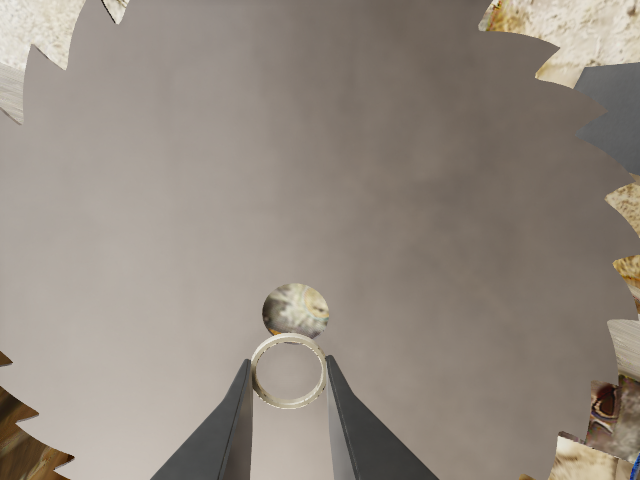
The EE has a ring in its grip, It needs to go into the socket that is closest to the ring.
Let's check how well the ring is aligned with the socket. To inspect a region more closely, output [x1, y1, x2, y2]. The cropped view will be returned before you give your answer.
[180, 240, 390, 450]
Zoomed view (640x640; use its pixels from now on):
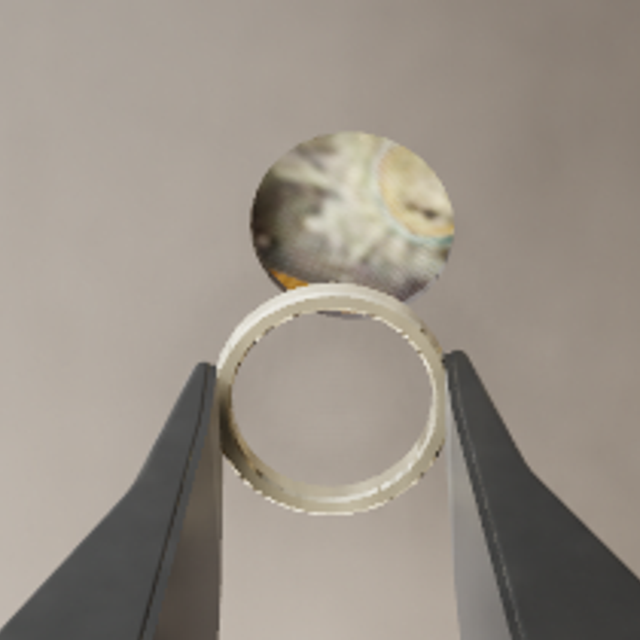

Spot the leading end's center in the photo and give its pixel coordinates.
(332, 394)

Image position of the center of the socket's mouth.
(351, 227)

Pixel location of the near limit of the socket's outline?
(369, 133)

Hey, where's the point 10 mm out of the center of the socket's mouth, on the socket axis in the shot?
(346, 257)

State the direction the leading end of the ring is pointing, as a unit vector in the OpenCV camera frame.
[-0.06, -0.20, 0.98]

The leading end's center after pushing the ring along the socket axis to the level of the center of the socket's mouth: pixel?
(355, 265)

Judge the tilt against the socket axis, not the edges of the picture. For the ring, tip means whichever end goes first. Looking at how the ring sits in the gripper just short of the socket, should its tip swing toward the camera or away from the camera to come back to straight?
Its tip should swing 6° toward the camera.

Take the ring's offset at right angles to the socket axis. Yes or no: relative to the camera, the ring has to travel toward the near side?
Yes
